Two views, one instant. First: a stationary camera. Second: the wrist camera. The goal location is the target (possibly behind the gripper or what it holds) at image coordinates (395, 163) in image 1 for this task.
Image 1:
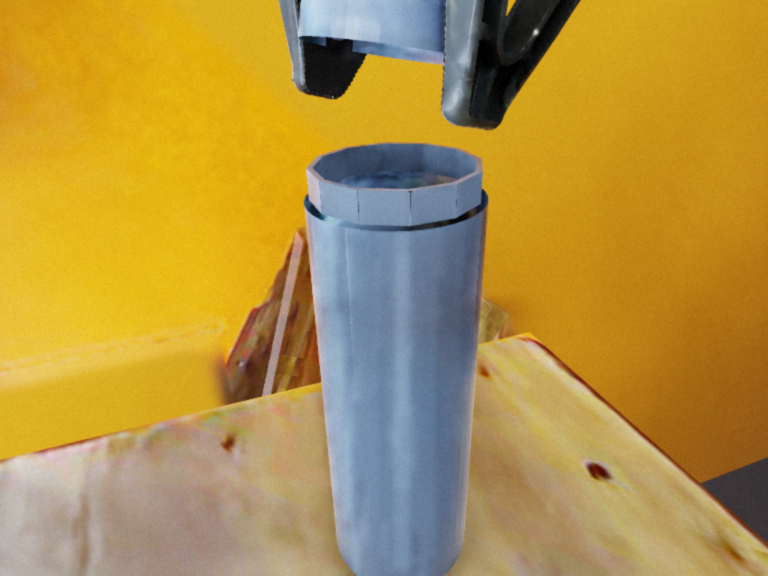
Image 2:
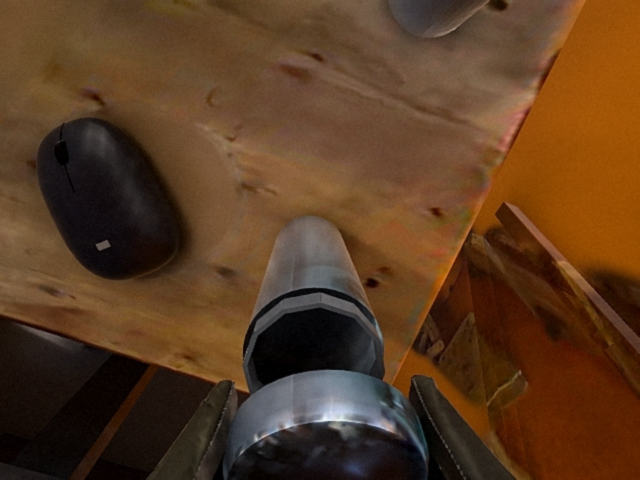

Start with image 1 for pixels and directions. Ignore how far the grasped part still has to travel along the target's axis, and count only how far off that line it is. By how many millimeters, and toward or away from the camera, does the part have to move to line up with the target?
4 mm toward the camera.
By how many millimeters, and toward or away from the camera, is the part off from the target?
4 mm away from the camera.
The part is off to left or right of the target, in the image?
Right
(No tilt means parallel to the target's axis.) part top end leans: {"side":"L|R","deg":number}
{"side":"R","deg":9}
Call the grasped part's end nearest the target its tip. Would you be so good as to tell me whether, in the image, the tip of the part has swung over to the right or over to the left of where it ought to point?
It has swung 9° over to the left.
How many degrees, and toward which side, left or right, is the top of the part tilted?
9 degrees, right
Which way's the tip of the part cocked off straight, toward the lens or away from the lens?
Toward
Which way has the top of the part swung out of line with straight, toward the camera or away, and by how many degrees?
Away from the camera, 9°
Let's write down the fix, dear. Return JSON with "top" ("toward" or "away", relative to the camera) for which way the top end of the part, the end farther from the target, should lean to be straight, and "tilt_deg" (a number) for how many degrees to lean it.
{"top": "toward", "tilt_deg": 9}
